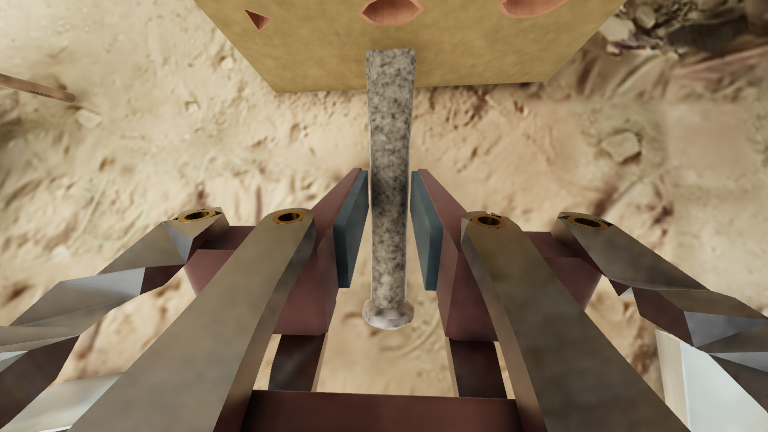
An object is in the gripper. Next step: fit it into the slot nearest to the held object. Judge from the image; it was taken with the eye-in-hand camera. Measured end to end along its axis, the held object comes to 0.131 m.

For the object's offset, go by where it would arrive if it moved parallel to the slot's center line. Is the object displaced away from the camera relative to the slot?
Yes
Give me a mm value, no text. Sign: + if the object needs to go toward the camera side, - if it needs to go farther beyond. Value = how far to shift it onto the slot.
4.0
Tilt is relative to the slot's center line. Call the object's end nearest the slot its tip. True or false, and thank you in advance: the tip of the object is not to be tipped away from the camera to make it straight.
False
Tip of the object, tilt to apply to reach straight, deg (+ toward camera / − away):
-9°
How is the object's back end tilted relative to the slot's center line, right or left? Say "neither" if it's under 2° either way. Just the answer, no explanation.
neither
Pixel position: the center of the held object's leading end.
[390, 49]
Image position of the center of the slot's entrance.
[390, 11]
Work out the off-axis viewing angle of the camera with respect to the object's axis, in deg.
59°
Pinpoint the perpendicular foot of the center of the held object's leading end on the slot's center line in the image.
[390, 42]
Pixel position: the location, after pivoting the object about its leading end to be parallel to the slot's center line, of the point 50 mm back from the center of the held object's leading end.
[391, 155]
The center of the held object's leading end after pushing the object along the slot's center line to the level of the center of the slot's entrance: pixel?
[390, 19]
